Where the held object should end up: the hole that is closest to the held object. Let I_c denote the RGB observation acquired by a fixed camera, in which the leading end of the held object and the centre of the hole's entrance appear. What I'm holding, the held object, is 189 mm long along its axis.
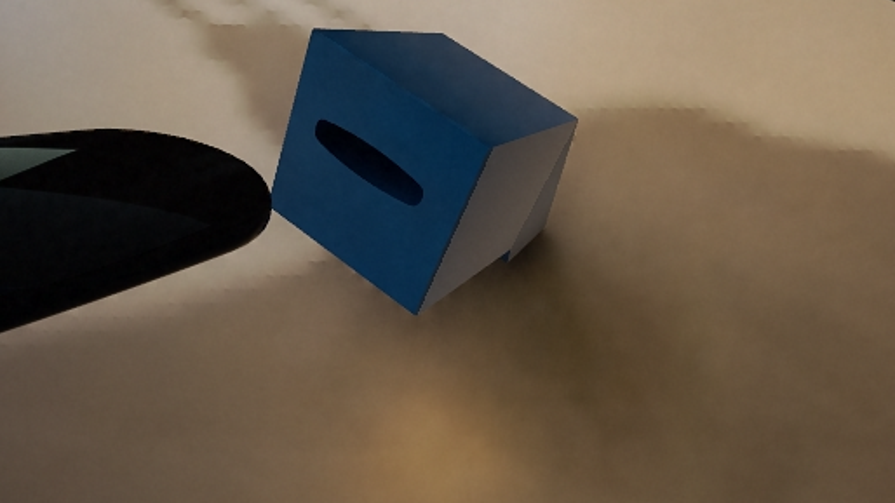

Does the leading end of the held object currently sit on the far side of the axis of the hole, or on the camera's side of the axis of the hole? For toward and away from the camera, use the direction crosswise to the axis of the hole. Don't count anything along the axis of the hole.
camera's side
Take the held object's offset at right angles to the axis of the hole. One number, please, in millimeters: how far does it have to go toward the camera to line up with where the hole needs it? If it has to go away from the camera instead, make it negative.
-8.0 mm
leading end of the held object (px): [246, 171]
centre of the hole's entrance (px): [367, 162]
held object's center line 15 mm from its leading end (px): [94, 206]
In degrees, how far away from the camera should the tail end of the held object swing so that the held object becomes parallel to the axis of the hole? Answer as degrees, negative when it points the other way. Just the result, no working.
1
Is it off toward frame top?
Yes
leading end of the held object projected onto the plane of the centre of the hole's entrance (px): [402, 136]
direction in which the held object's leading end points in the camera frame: [0.36, -0.29, 0.88]
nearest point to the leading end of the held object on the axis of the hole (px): [208, 205]
